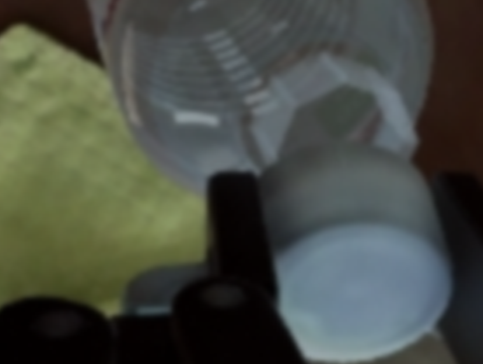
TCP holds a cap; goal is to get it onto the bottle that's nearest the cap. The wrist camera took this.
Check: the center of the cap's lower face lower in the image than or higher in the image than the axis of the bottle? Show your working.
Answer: Leading end at (334, 217), bottle at (344, 148)
Gap along the axis ≈ 8.2 mm
Pushed straight on, it lands at (319, 194)
Its miss has a component of 45.2 px toward the bottom of the picture
Scale that way ≈ 5.77 px/mm
Offset = 45.2 / 5.77 = 7.8 mm
Answer: lower
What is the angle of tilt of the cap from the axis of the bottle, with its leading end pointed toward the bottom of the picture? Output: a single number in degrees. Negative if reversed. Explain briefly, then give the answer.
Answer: Leading end at (334, 217)
10 mm back along its center line: (344, 262)
If it were straight, that would be at (353, 246)
The difference has a component of 16.6 px toward the bottom of the picture
At about 6.16 px/mm, that's 16.6 / 6.16 = 2.7 mm
Its tail end leans asin(2.7 / 10) = 16° that way, so its leading end points toward the top of the picture
Answer: -16
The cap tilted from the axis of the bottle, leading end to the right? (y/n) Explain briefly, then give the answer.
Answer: Leading end at (334, 217)
10 mm back along its center line: (344, 262)
If it were straight, that would be at (353, 246)
The difference has a component of 7.6 px to the left
At about 6.65 px/mm, that's 7.6 / 6.65 = 1.1 mm
Its tail end leans asin(1.1 / 10) = 6° that way, so its leading end points to the right
Answer: yes
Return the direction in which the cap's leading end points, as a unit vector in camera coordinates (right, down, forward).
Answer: [-0.02, -0.56, 0.83]
